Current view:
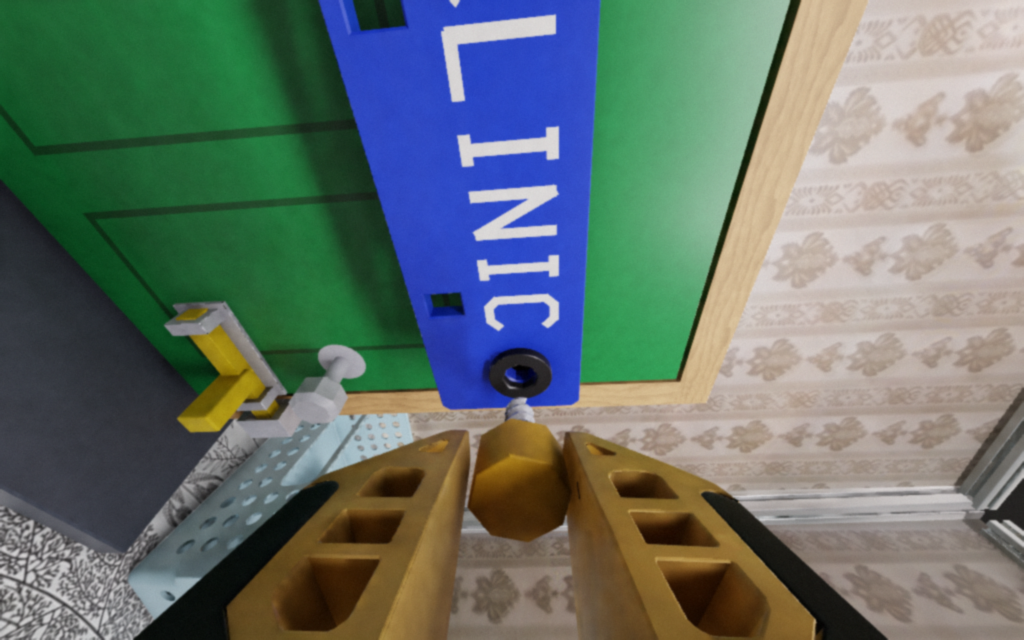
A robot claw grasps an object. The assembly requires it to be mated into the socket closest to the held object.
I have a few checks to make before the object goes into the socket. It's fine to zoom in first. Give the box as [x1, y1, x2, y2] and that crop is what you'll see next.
[410, 370, 600, 560]
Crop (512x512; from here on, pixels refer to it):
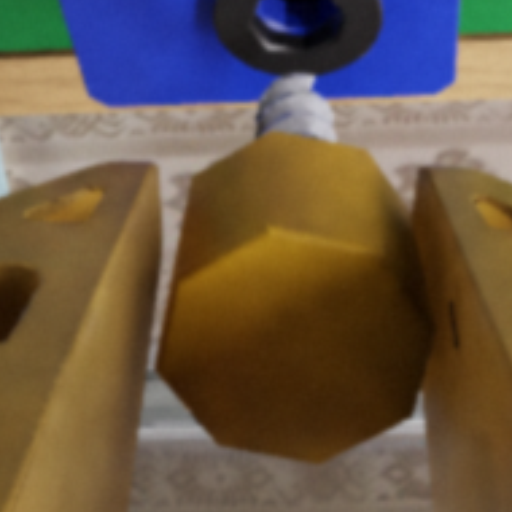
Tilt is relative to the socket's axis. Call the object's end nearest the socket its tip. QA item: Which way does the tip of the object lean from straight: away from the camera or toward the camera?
The tip leans 22° away from the camera.
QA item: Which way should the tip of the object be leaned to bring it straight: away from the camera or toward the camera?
The tip should be leaned 22° toward the camera.
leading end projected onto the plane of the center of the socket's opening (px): (294, 50)
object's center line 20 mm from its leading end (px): (294, 189)
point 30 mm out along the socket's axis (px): (298, 213)
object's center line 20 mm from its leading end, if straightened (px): (294, 237)
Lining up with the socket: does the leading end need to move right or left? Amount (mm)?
0 mm
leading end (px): (294, 102)
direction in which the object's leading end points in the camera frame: [0.02, -0.25, 0.97]
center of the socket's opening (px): (297, 22)
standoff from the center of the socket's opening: 9 mm
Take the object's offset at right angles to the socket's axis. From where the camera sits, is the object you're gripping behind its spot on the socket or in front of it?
Behind
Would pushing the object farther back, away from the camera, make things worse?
Yes
